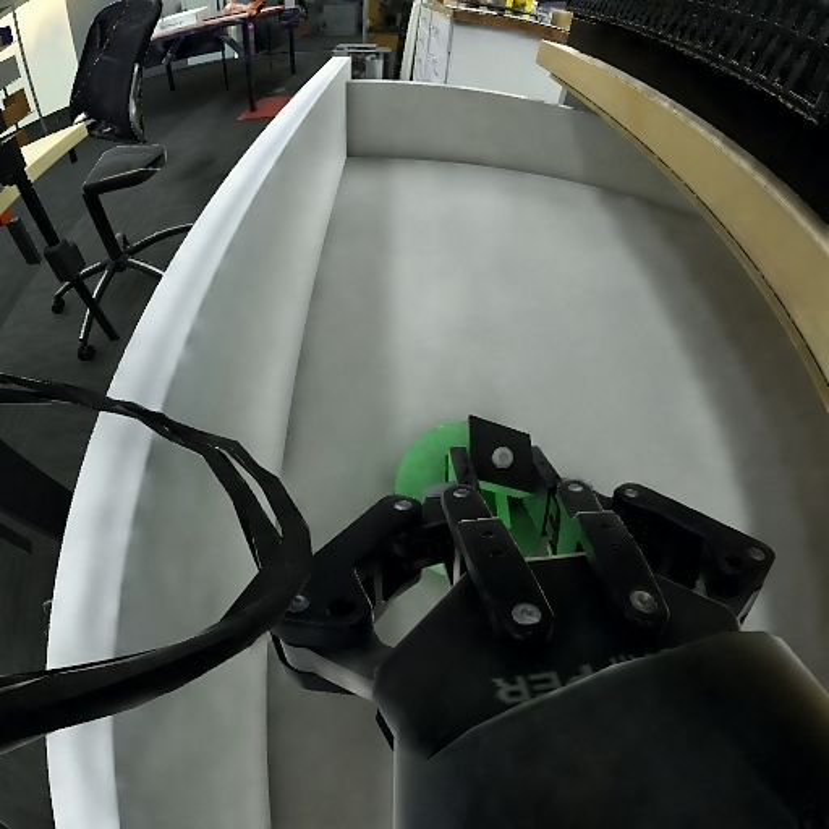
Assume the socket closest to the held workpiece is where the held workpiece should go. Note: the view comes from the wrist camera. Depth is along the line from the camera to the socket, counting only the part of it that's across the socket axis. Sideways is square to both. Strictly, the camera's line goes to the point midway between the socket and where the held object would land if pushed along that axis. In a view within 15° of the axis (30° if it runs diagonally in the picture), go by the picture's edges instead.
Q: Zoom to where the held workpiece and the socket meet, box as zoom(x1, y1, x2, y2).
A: zoom(400, 360, 590, 550)
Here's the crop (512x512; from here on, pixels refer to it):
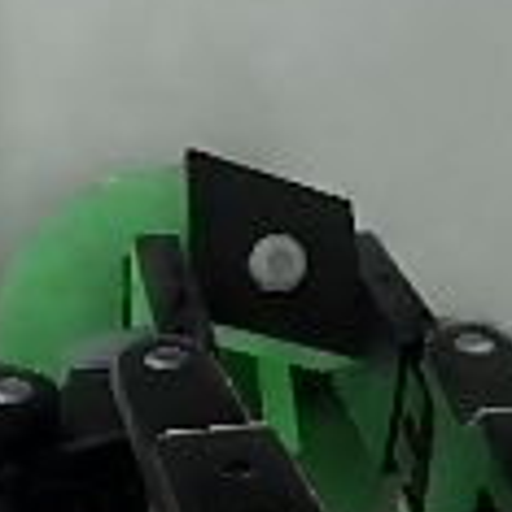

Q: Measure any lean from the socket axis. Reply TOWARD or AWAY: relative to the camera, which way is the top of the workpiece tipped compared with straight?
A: TOWARD

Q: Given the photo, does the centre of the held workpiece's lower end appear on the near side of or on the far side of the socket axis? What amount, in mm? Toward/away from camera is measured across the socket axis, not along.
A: far side, 12.5 mm

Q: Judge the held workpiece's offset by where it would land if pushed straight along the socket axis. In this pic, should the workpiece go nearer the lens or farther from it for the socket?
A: Nearer
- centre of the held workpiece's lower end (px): (245, 278)
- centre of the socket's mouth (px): (209, 352)
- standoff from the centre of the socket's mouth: 4.9 mm
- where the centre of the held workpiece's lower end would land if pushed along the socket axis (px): (238, 290)
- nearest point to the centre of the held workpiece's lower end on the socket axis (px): (216, 341)
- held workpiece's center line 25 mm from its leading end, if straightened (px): (287, 206)
